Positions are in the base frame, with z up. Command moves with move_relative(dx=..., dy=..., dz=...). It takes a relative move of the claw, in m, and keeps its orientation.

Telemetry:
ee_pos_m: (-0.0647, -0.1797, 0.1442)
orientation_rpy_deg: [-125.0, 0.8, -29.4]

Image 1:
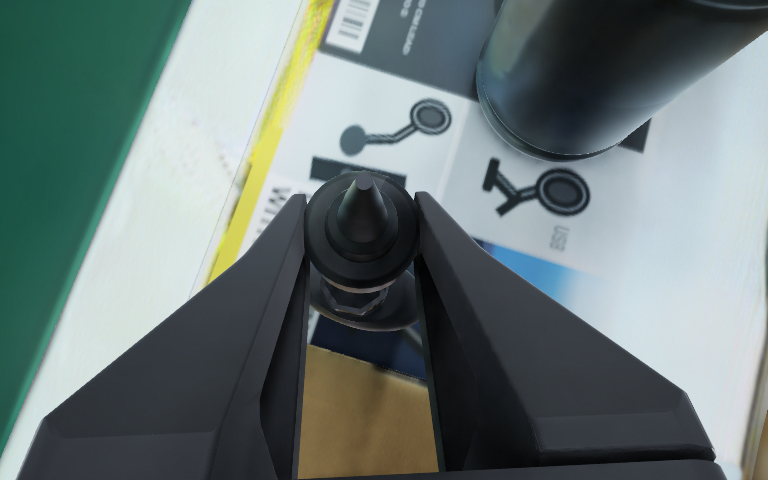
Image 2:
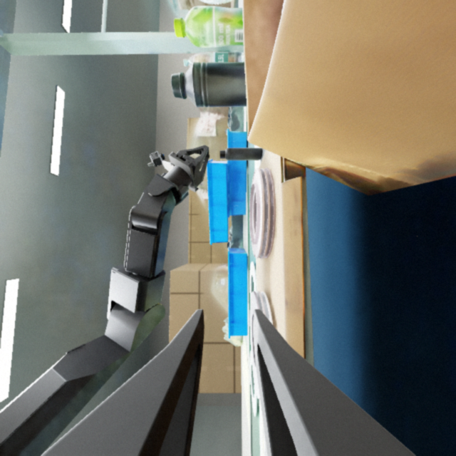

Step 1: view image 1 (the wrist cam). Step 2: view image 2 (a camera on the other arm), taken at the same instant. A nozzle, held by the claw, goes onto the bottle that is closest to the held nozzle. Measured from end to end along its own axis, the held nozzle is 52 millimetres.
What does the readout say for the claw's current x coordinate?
-0.0647
